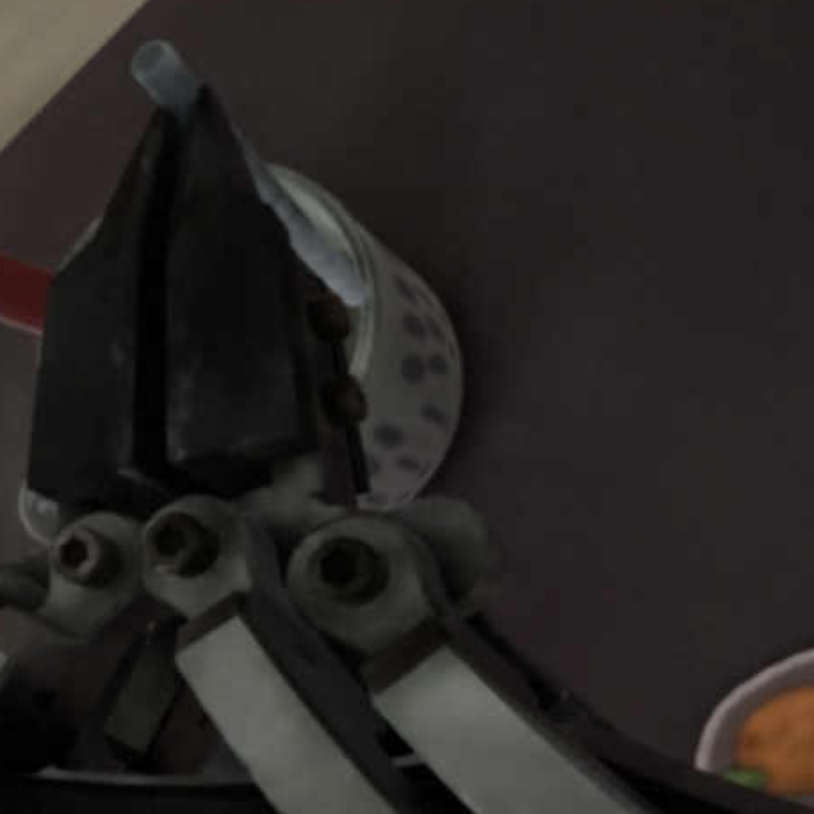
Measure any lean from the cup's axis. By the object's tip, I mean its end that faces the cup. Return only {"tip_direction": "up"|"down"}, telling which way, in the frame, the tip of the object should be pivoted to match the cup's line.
{"tip_direction": "up"}
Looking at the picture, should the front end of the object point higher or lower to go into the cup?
higher
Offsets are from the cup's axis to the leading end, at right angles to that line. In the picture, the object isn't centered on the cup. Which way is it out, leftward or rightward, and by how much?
Rightward, 45.3 mm
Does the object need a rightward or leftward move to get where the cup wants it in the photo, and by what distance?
Leftward, 45.3 mm
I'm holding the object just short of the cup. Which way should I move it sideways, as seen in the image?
Left.
